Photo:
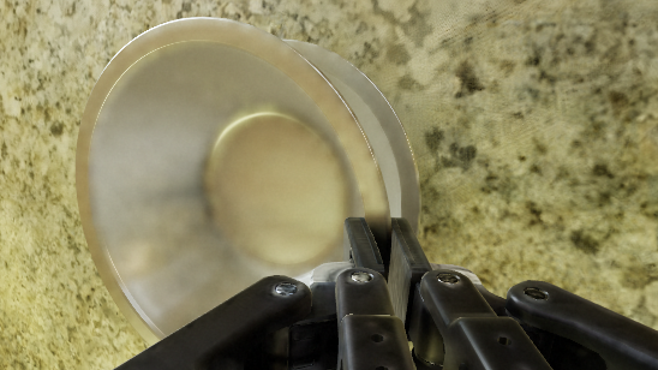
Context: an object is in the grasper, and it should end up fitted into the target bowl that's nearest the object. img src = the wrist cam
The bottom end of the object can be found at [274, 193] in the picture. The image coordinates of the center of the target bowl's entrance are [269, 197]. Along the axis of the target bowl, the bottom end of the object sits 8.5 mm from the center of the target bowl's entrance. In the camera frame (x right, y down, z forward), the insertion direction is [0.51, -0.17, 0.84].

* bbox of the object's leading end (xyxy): [207, 106, 353, 273]
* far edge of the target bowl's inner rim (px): [172, 222]
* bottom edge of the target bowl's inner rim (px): [303, 329]
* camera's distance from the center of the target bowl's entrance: 24.7 cm
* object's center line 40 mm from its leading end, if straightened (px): [218, 207]
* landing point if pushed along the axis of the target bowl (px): [284, 190]

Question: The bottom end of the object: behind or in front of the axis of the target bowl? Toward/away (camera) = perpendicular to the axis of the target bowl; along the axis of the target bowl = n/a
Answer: in front

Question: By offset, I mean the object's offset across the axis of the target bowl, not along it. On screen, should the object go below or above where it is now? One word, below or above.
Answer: below

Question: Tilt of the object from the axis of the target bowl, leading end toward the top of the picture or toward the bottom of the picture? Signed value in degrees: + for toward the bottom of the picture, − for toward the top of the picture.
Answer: -5
